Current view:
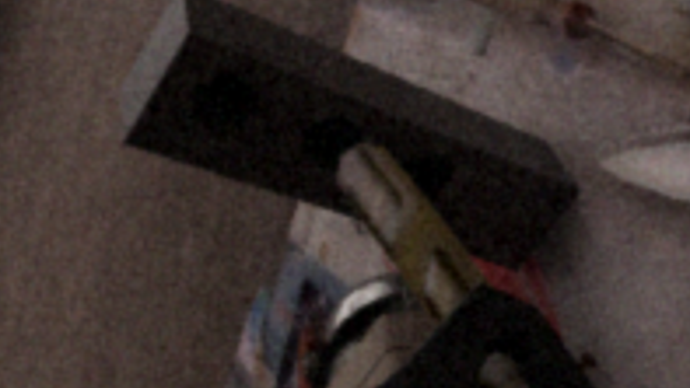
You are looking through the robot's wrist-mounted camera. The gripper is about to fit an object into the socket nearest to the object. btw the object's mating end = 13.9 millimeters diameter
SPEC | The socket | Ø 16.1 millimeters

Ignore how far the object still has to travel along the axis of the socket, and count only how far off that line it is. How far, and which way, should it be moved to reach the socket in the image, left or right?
4.0 mm left
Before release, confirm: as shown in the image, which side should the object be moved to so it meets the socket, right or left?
Left
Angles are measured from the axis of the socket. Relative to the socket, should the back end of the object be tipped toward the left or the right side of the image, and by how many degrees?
Toward the left side, 12 degrees
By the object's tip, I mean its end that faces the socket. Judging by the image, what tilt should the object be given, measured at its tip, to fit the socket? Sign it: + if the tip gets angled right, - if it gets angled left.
12°
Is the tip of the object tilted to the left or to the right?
The tip is tilted to the left.
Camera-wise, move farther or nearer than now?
Farther
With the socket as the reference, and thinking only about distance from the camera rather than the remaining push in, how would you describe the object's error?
Closer to the camera than the target
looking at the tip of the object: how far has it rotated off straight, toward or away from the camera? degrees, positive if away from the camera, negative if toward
-11°
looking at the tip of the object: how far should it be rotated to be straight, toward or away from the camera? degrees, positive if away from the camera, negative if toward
+11°
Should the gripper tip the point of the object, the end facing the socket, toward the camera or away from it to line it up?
Away from it
